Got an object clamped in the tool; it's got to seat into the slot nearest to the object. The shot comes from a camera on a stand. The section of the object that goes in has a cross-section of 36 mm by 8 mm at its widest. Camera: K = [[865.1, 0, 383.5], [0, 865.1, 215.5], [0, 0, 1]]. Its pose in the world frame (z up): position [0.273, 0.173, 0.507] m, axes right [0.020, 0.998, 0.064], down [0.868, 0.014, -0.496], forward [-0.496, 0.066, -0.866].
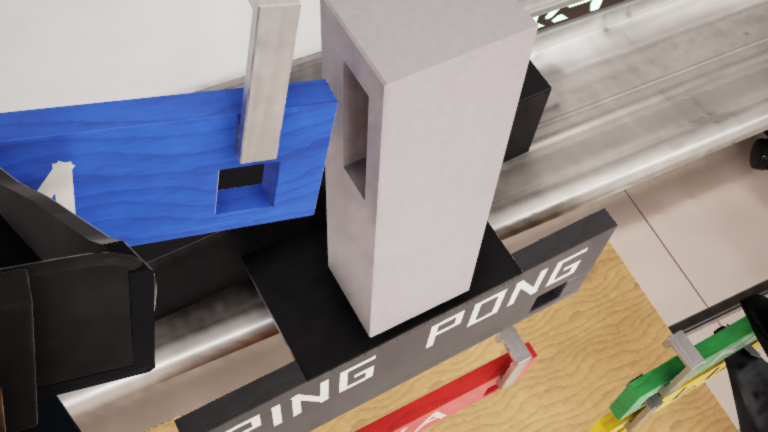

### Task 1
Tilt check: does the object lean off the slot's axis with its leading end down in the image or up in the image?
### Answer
Down
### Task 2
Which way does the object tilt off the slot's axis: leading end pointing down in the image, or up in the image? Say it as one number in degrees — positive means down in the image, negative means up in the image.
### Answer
13
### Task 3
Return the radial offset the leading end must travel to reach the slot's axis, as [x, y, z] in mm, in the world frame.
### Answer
[-0.2, -0.1, 0.1]
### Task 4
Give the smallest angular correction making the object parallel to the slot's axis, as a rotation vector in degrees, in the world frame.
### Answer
[11, 6, 8]
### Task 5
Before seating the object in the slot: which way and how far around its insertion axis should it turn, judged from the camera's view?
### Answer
clockwise 5°
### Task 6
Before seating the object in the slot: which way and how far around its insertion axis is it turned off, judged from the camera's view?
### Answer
counterclockwise 5°
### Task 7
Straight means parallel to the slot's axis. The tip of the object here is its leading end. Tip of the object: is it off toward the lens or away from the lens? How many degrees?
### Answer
Away from the lens, 6°
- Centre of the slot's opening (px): [354, 135]
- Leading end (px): [319, 150]
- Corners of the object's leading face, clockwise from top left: [325, 77], [339, 102], [314, 215], [303, 192]
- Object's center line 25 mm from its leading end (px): [212, 165]
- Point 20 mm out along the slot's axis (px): [276, 167]
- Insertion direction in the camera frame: [0.88, -0.39, 0.29]
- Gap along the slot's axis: 9 mm
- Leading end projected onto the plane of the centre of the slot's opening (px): [355, 136]
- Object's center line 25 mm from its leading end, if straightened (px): [217, 192]
